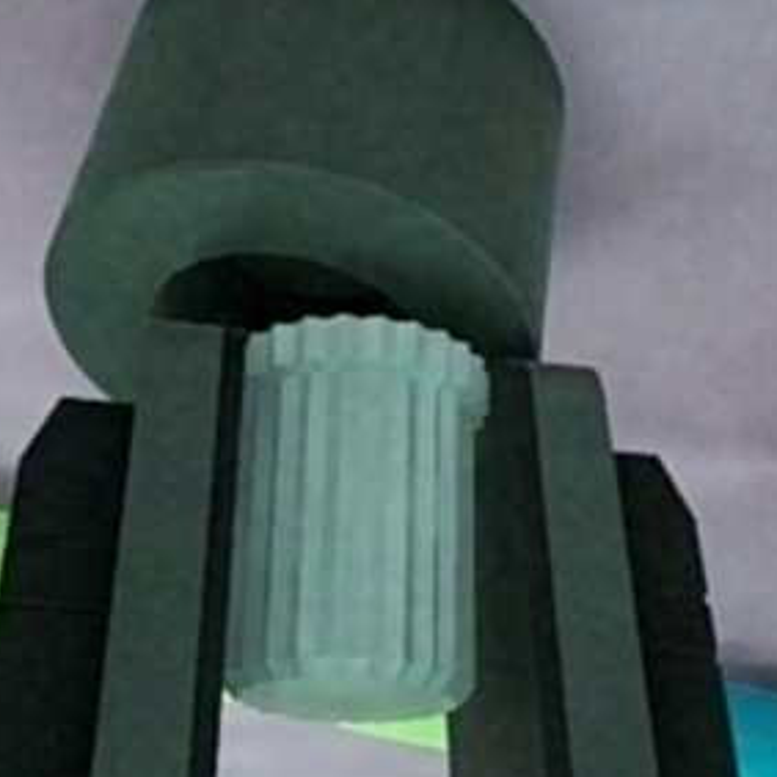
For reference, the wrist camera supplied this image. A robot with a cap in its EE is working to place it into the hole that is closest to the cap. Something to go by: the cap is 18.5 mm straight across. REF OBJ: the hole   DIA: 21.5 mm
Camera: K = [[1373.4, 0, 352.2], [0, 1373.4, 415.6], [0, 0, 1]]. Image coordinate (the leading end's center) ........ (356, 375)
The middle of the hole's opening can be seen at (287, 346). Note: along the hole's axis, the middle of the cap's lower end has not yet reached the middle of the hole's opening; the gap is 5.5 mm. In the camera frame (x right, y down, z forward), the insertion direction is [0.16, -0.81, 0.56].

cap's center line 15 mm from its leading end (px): (349, 578)
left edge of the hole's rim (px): (149, 316)
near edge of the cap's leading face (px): (377, 315)
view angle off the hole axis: 54°
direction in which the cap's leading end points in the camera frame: [0.03, -0.92, 0.40]
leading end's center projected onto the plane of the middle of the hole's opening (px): (368, 315)

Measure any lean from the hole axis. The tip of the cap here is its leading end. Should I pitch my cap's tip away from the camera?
Yes.

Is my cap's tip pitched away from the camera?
No.

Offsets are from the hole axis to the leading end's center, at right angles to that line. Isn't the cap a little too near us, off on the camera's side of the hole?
Yes

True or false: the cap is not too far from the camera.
True

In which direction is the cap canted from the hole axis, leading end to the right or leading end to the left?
left

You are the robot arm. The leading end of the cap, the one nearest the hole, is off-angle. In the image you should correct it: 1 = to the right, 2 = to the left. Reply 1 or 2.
1
